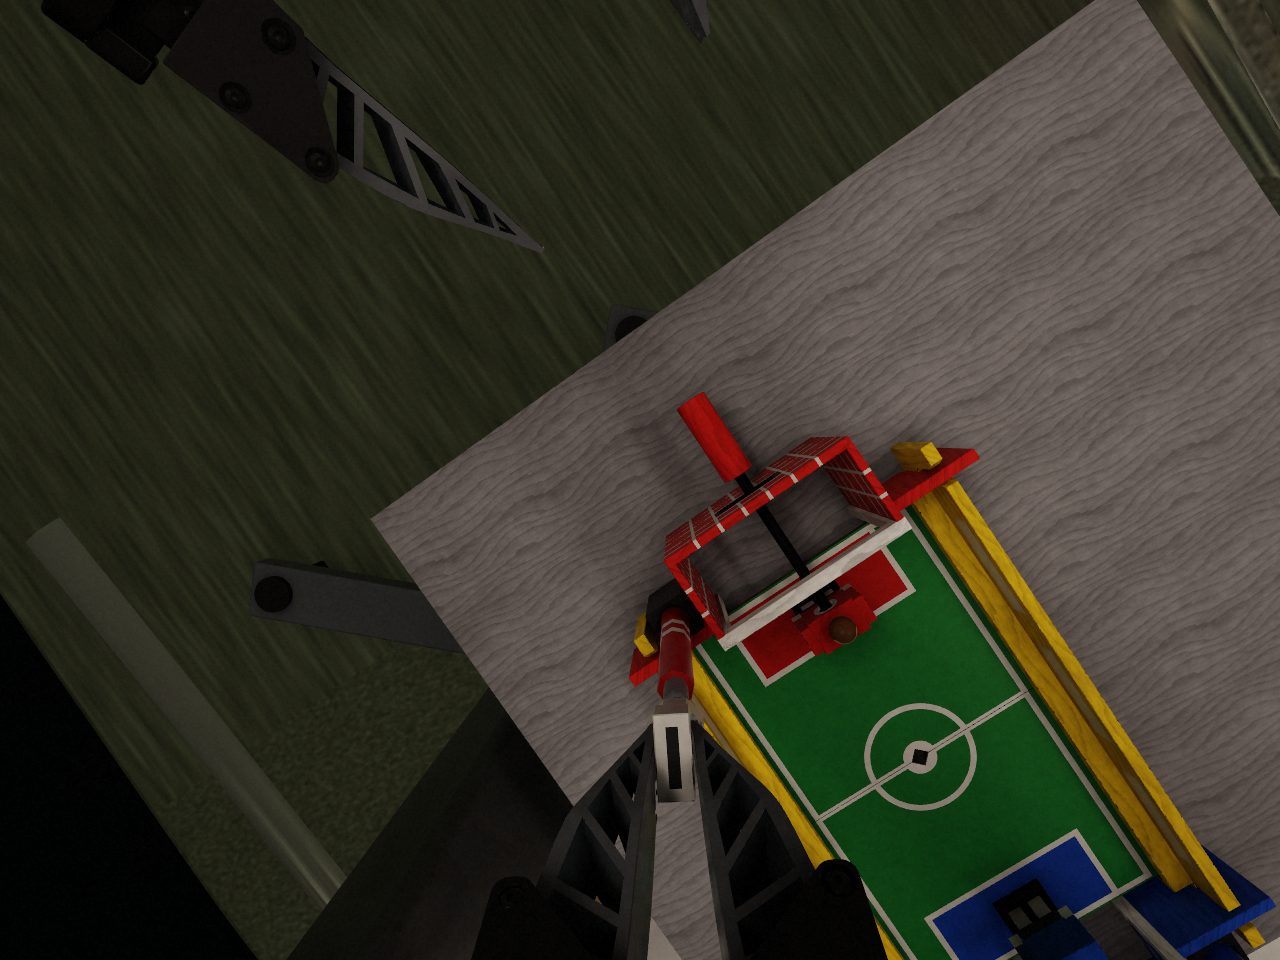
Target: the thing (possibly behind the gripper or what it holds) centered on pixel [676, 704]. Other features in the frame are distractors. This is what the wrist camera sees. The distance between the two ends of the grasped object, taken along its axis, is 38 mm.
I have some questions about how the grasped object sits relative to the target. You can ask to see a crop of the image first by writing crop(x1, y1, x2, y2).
crop(630, 670, 770, 810)
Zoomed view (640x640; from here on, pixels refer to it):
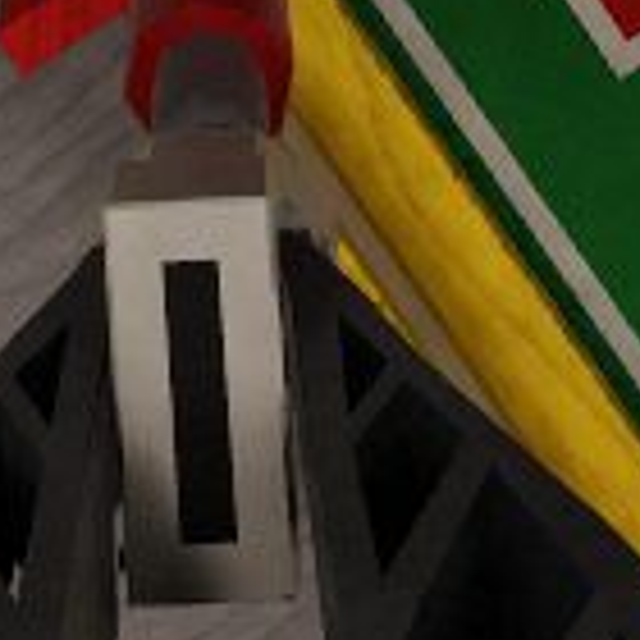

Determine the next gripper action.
Swing the grasped object's rear end 14.3° away from the camera, pivoting on its leading end. Shift the grasped object 1 mm toward the camera. Then push it straight on.
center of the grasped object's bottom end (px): (215, 255)
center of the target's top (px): (211, 157)
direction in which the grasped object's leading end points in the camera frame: [0.08, 0.18, 0.98]
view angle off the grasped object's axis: 10.9°
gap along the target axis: 14 mm
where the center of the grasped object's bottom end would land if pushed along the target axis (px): (214, 167)
